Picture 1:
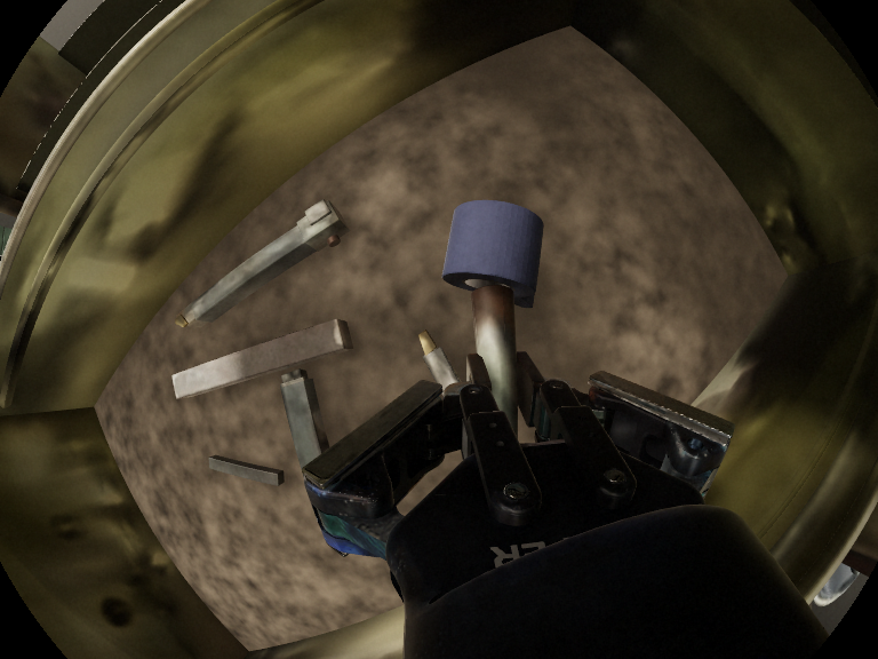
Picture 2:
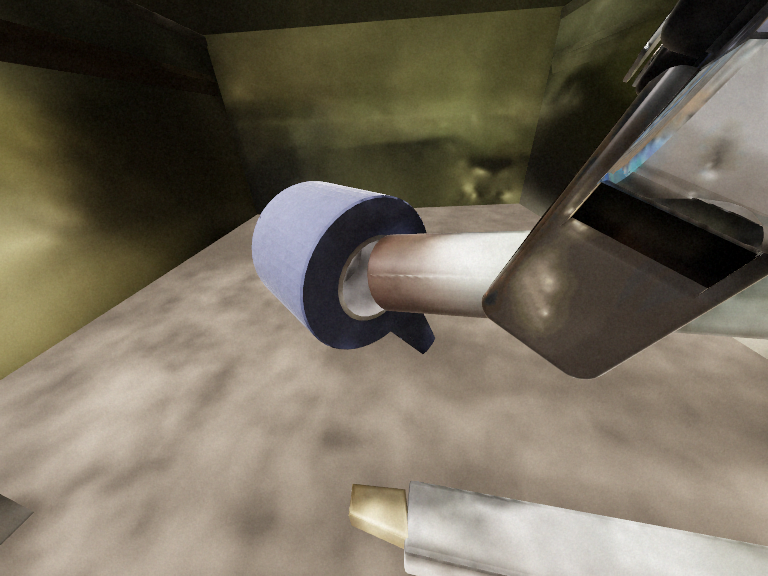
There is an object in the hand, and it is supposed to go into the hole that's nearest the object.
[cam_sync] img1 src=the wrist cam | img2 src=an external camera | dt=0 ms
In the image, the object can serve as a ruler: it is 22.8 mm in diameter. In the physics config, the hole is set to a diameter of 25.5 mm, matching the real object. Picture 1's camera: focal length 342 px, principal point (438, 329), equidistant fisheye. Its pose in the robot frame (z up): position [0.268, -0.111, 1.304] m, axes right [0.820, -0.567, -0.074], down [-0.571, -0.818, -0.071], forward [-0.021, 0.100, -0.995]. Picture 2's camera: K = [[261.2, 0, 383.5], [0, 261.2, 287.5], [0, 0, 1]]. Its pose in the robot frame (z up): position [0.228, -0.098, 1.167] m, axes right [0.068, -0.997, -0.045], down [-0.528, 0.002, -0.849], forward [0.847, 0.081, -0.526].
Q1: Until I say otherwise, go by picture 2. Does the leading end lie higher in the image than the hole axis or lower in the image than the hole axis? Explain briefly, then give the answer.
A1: Leading end at (392, 273), hole at (377, 279)
Gap along the axis ≈ 4.5 mm
Pushed straight in, it lands at (382, 268)
Its miss has a component of 12.6 px toward the top of the picture
Scale that way ≈ 3.19 px/mm
Offset = 12.6 / 3.19 = 3.9 mm
Final answer: higher
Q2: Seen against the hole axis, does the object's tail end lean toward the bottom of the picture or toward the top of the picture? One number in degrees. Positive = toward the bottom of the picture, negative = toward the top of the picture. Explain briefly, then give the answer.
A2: Leading end at (392, 273)
50 mm back along its center line: (611, 280)
If it were straight, that would be at (584, 367)
The difference has a component of 92.3 px toward the top of the picture
At about 5.68 px/mm, that's 92.3 / 5.68 = 16.2 mm
Its tail end leans asin(16.2 / 50) = 19° that way, so its leading end points toward the bottom of the picture
Final answer: -19
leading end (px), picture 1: (492, 294)
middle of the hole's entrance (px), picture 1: (488, 286)
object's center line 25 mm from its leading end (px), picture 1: (495, 340)
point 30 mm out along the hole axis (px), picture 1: (479, 341)
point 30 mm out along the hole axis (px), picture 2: (457, 323)
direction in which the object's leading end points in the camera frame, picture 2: [-0.77, -0.06, 0.64]
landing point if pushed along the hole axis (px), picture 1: (493, 285)
